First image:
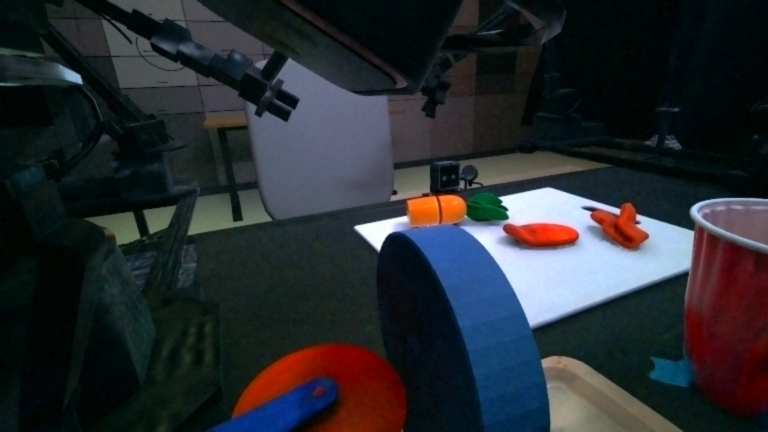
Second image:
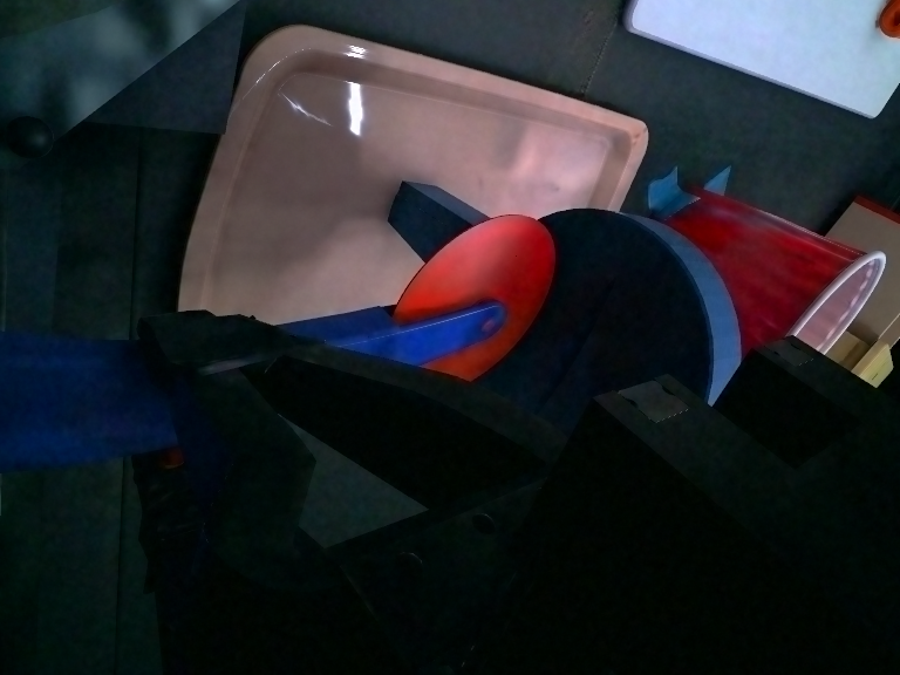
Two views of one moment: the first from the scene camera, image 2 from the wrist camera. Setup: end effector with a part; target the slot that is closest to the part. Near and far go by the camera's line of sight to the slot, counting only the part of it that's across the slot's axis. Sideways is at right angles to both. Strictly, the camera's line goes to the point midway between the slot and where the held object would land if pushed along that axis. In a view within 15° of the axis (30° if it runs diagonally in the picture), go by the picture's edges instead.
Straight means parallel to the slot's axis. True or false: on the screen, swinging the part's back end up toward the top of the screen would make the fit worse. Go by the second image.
False
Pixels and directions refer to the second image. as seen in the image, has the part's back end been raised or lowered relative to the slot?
it's been lowered.
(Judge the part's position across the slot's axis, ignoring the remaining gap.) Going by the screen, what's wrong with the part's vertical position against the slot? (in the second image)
It's high
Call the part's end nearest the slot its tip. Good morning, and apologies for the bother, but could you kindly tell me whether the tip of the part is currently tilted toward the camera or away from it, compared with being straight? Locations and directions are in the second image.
Toward
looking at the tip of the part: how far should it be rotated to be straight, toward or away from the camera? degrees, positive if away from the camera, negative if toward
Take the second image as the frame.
+5°
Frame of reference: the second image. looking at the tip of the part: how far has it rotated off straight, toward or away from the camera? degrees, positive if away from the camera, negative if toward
-5°
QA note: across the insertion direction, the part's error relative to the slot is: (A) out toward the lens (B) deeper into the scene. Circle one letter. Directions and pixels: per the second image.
B
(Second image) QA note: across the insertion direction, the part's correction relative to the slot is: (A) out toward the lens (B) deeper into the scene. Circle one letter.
A
